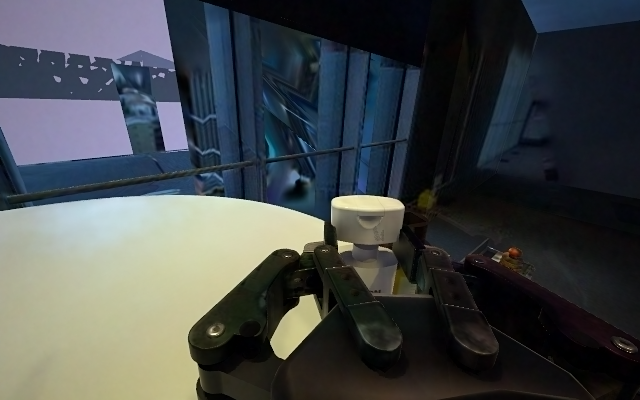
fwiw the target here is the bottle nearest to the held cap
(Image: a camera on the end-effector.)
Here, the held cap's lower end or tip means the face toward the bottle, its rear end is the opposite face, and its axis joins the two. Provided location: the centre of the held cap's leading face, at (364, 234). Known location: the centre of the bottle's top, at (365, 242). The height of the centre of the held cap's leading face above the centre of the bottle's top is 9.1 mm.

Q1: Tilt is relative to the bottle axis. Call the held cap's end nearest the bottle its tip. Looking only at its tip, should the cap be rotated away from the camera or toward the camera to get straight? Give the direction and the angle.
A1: Away from the camera, 3°
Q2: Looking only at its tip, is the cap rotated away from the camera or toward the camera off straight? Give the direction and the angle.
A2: Toward the camera, 3°
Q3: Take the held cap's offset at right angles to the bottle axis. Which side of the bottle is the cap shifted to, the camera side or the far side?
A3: The camera side, 4 mm.
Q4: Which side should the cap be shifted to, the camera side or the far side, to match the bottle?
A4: The far side, 4 mm.
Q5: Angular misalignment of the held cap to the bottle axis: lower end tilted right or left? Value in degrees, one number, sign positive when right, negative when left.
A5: 1
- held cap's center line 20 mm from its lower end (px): (366, 206)
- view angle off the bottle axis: 60°
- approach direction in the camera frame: [-0.03, 0.93, 0.36]
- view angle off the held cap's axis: 64°
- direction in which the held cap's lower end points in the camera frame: [-0.02, 0.95, 0.31]
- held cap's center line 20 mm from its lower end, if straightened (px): (367, 206)
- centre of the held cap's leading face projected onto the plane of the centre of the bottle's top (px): (363, 245)
